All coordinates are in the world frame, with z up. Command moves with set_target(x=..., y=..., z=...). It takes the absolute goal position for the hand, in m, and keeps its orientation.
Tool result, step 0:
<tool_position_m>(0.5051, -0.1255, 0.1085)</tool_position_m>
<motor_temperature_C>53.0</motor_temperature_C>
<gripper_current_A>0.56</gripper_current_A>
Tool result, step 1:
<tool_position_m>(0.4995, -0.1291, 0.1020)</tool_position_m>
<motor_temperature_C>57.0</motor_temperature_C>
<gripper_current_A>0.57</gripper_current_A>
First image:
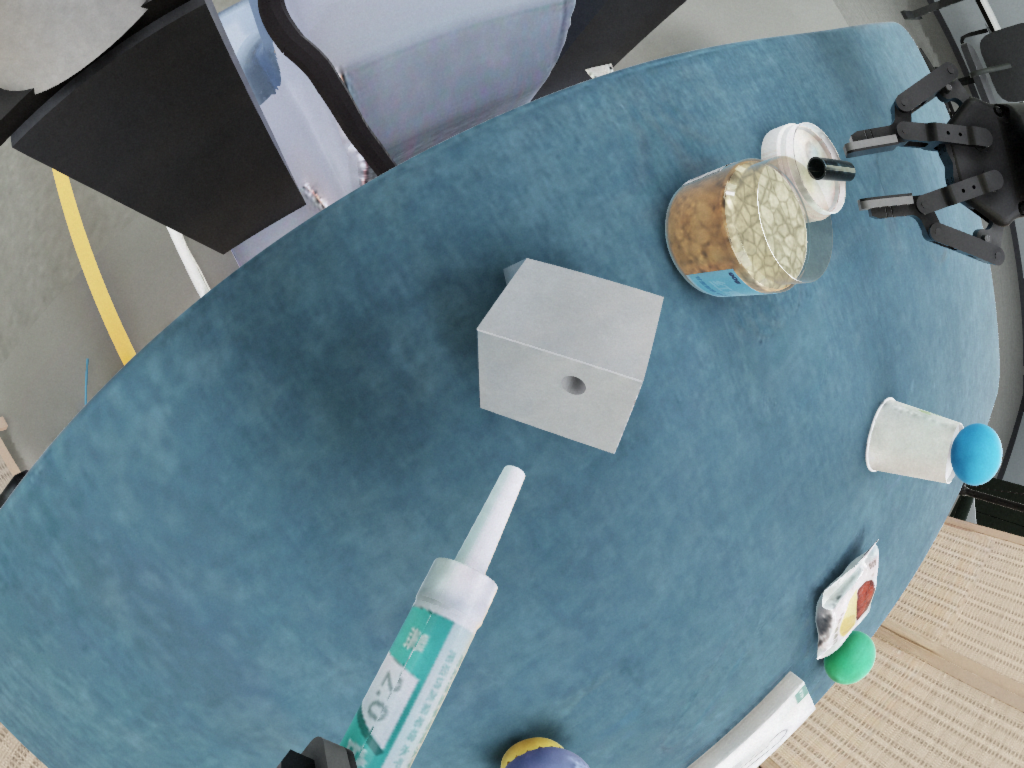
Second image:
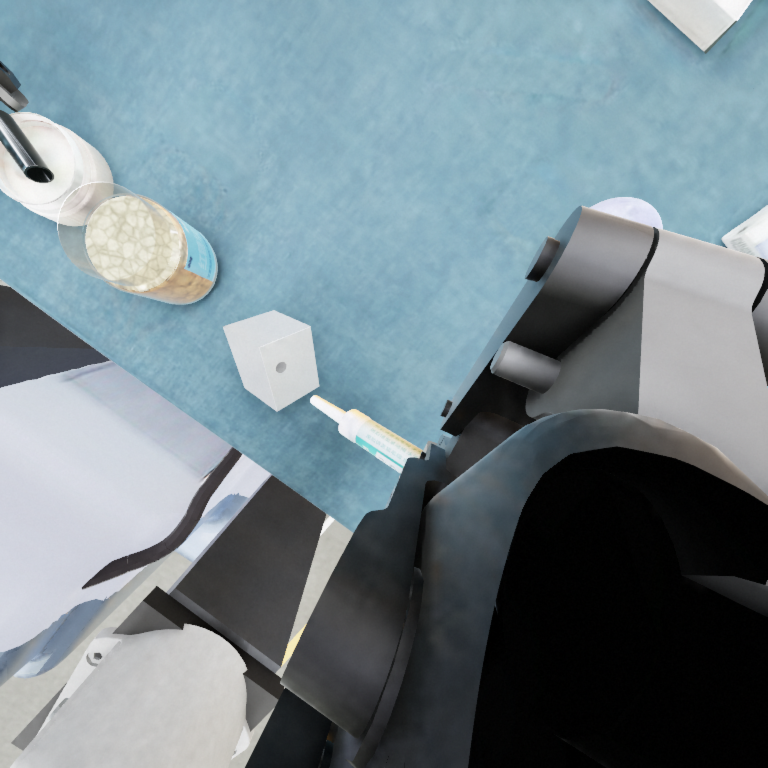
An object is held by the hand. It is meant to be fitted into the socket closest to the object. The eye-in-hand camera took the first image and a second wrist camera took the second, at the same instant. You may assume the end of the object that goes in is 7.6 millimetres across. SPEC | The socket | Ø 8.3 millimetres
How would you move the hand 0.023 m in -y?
set_target(x=0.4995, y=-0.1521, z=0.1020)
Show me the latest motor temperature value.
57.0 C
